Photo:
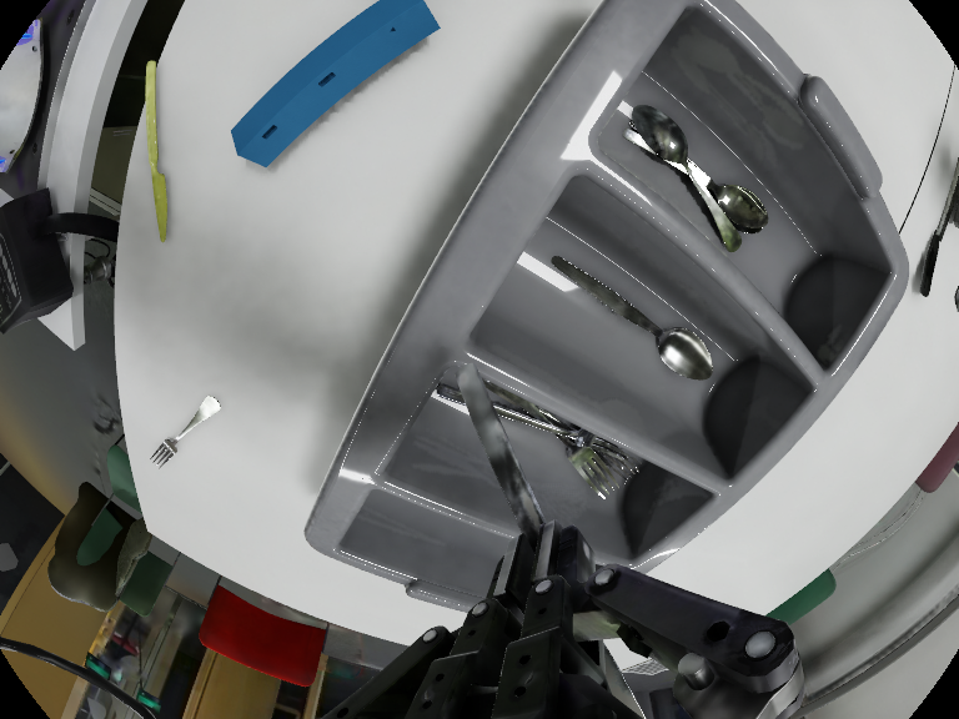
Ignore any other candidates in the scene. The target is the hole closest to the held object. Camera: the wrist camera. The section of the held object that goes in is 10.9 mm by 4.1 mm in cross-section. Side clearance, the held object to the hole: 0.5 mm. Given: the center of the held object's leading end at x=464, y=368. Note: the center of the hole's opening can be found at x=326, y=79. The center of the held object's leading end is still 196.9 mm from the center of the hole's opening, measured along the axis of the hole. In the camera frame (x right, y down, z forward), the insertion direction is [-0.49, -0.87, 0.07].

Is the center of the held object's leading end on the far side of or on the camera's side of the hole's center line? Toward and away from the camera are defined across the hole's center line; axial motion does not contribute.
Far side

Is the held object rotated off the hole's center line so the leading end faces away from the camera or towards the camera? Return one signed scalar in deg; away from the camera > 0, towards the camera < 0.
20

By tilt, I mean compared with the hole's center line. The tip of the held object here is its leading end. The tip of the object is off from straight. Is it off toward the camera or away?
away

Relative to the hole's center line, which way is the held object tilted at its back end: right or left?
Left
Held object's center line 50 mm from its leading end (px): x=510, y=471
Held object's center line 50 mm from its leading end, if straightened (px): x=518, y=465
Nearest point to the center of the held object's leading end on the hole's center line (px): x=483, y=356
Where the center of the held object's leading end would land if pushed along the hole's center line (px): x=315, y=91
